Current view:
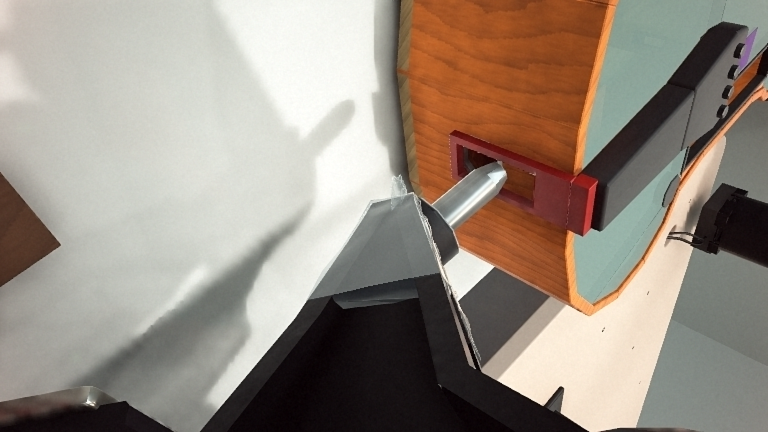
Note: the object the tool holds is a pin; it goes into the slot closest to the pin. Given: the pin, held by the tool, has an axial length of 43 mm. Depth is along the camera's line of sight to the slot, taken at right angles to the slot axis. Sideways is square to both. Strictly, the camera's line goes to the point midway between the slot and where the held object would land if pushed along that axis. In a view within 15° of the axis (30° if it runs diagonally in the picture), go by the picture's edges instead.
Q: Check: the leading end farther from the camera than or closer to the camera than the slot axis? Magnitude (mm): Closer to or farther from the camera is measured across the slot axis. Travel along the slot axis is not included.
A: 13 mm closer

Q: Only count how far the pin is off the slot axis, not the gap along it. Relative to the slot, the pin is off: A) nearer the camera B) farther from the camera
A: A
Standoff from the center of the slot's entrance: 9 mm
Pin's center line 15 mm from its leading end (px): (455, 206)
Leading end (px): (500, 169)
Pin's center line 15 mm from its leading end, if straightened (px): (462, 201)
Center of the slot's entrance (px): (494, 175)

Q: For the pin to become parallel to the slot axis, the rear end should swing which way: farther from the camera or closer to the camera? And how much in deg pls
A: 18 degrees closer
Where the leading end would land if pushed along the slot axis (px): (519, 153)
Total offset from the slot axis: 13 mm
